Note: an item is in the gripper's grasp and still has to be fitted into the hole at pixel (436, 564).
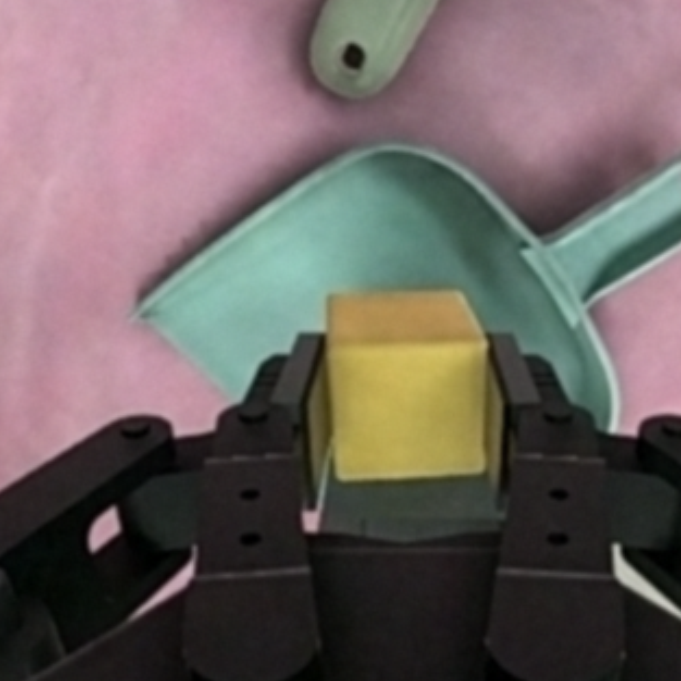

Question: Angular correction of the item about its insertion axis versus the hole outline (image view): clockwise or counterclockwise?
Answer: clockwise

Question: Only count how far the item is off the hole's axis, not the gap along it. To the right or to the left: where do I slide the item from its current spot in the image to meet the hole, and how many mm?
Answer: To the right, 7.5 mm

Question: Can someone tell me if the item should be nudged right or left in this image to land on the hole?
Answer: It should be nudged right.

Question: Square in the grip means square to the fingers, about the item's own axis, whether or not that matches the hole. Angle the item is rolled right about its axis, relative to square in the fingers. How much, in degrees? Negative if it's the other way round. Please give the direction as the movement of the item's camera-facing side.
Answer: 6

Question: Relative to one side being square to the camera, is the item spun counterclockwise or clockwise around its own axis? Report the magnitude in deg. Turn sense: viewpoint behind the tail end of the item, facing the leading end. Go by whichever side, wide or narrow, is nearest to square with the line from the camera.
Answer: 5 degrees counterclockwise

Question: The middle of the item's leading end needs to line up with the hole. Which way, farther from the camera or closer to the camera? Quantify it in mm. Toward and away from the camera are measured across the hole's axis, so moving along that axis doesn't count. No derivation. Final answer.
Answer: 21.0 mm closer

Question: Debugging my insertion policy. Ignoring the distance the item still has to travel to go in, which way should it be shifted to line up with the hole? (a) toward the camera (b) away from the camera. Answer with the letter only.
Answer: a

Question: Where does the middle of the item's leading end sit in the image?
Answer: (403, 441)

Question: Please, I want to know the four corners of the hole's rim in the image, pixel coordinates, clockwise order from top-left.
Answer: (361, 517), (505, 516), (525, 616), (353, 619)

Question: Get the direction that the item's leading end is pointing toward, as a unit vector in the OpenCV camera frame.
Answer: [-0.02, 0.95, 0.30]

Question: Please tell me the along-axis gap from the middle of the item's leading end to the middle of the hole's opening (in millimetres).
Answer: 19.2

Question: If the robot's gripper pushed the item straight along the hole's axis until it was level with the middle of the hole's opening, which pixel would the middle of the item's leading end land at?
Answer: (404, 509)
